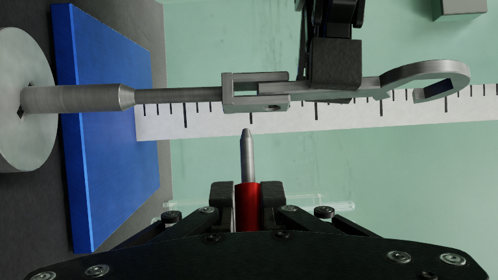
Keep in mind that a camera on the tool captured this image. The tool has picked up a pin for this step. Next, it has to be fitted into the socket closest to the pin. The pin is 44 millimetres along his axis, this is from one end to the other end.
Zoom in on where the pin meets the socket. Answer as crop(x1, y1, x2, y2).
crop(170, 60, 340, 230)
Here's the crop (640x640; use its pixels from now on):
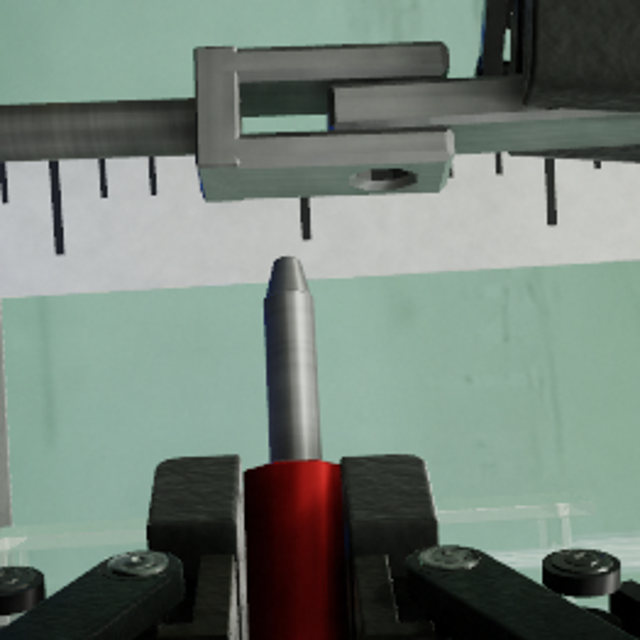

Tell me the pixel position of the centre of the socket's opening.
[383, 178]

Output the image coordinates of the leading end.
[286, 259]

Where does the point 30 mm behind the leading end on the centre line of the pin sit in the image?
[300, 560]

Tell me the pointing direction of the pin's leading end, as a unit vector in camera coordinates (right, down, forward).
[-0.04, -0.94, 0.35]

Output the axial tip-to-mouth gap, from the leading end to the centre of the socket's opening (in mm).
9.6 mm

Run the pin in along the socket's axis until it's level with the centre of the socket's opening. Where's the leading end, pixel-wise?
[283, 168]

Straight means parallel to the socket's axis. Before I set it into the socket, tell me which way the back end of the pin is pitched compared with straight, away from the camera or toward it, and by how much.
Toward the camera by 6°

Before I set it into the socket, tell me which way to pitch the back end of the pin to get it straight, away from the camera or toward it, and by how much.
Away from the camera by 6°

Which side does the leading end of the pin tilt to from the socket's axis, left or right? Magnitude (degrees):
Left, 1°

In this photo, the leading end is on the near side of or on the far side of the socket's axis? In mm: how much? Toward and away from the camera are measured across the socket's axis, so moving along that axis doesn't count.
Near side, 4.7 mm

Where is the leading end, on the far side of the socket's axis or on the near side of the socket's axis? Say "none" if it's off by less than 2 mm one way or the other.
Near side

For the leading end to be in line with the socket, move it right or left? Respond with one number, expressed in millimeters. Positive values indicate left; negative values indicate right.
-10.1

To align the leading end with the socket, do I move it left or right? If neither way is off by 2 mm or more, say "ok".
Right
